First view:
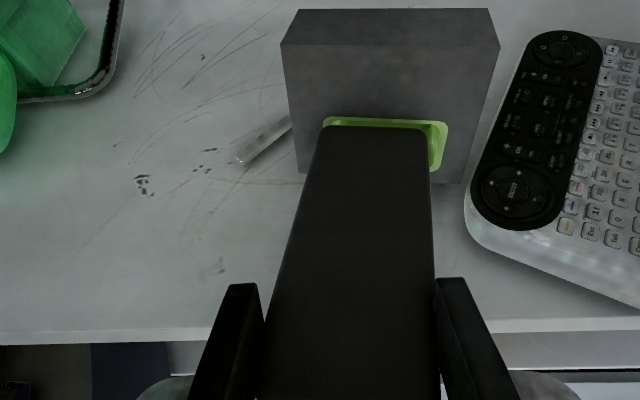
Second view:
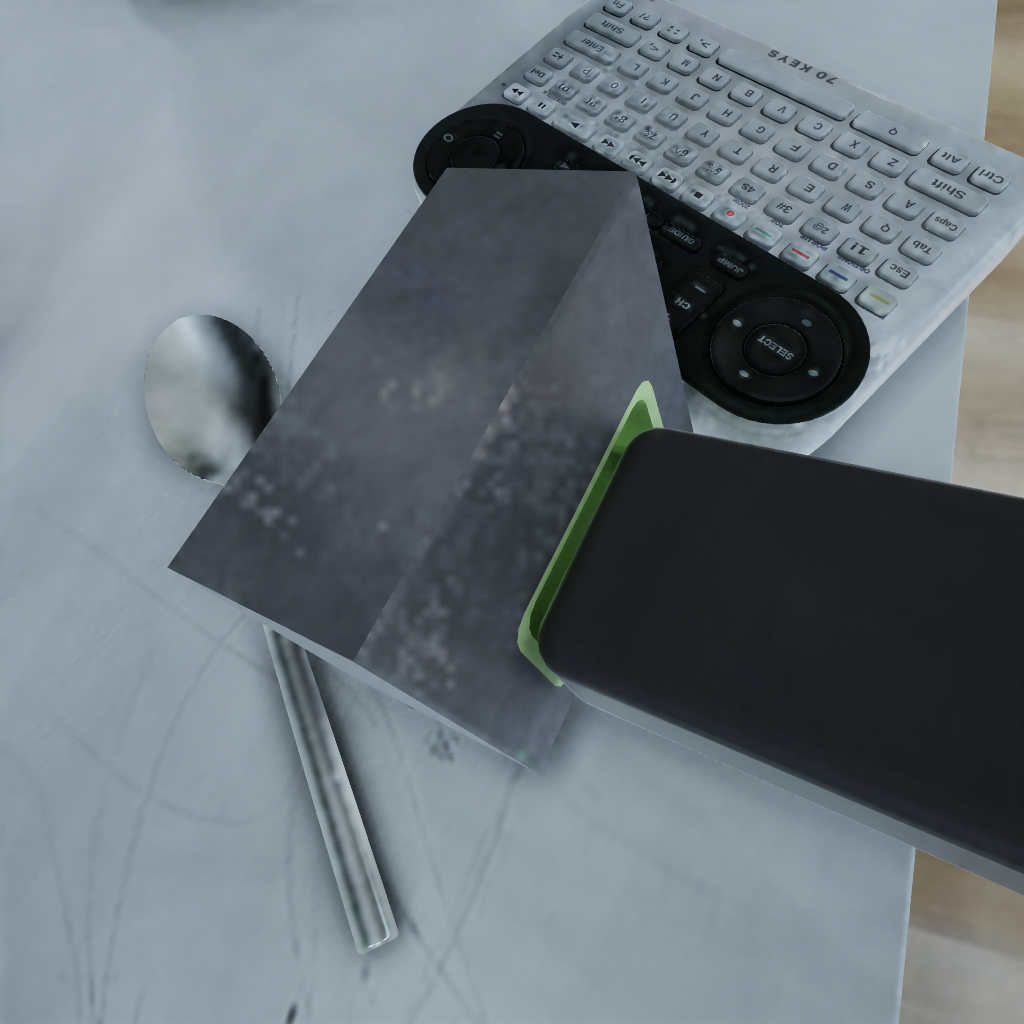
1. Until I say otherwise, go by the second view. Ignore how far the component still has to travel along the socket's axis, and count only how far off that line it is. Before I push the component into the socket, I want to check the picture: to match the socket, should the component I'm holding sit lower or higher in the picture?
higher
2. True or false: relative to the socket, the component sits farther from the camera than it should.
False
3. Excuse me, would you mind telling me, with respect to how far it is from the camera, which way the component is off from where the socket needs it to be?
Too near the camera
